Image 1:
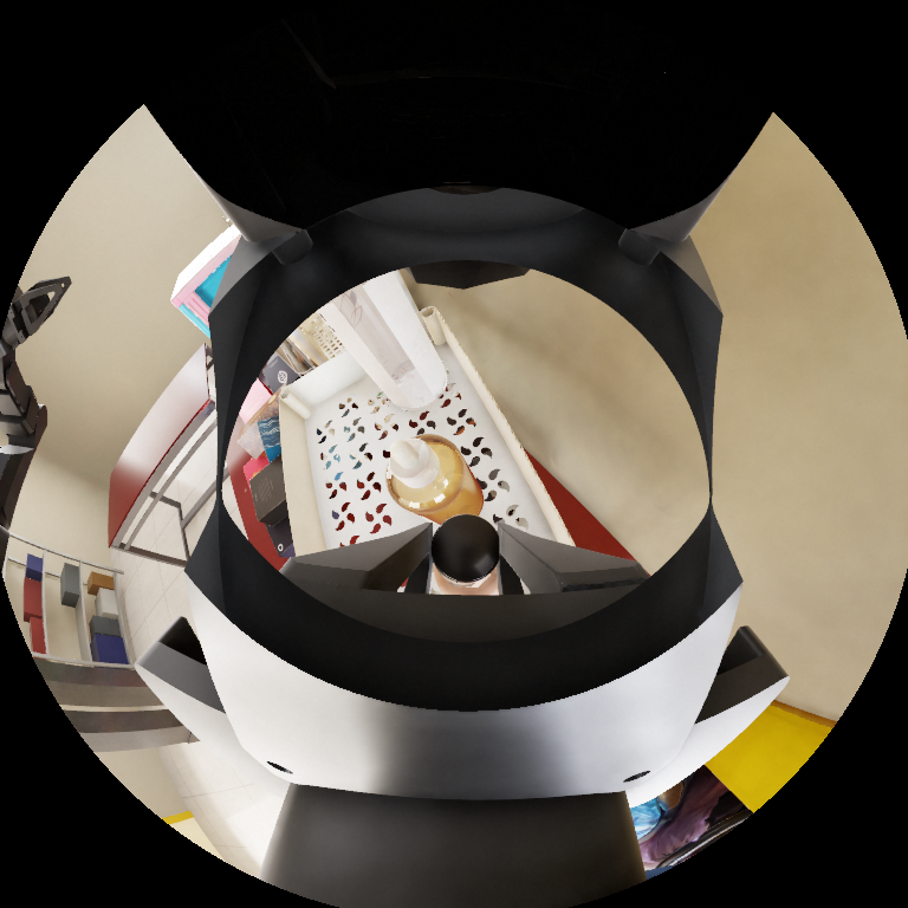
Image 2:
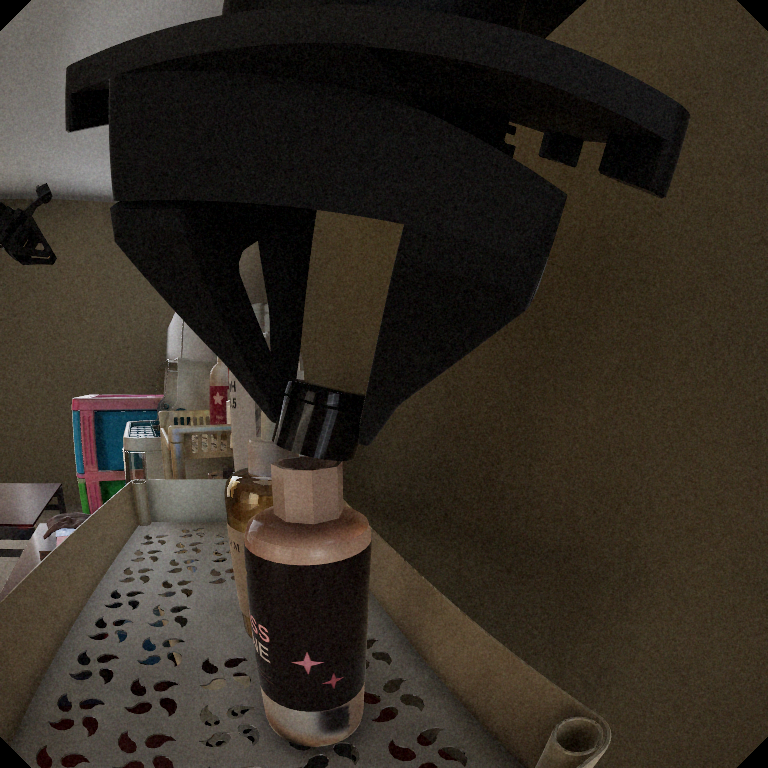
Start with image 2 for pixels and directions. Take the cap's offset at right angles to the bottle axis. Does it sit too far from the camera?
Yes.

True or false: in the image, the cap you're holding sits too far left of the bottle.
False

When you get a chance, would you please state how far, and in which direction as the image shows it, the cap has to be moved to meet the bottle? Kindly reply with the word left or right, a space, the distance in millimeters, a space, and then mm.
left 2.2 mm

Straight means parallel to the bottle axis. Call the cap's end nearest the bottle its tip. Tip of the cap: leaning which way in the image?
Left

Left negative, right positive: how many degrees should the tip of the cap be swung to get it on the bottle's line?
12.4°

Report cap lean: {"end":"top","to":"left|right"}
{"end":"top","to":"right"}
